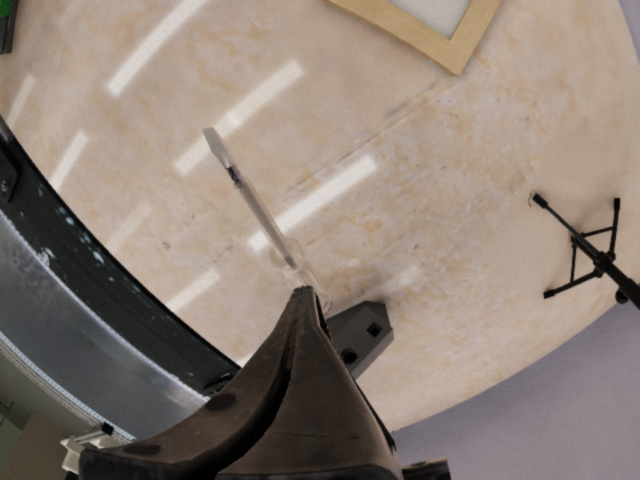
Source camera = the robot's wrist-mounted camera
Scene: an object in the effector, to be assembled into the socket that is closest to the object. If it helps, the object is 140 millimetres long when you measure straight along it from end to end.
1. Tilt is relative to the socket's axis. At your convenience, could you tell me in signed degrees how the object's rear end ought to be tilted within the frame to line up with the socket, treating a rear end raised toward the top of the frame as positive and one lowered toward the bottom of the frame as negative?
+5.2°
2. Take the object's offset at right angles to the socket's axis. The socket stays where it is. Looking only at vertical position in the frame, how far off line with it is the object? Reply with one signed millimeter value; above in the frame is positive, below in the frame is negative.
+3.2 mm
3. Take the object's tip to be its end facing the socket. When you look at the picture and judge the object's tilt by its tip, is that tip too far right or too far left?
The tip is too far left.
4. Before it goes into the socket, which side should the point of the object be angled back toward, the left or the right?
It should be angled back toward the right.
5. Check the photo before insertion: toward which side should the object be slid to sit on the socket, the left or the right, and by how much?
The left, 2.0 mm
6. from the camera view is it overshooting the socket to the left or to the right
to the right
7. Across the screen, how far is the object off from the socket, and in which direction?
2.0 mm to the right
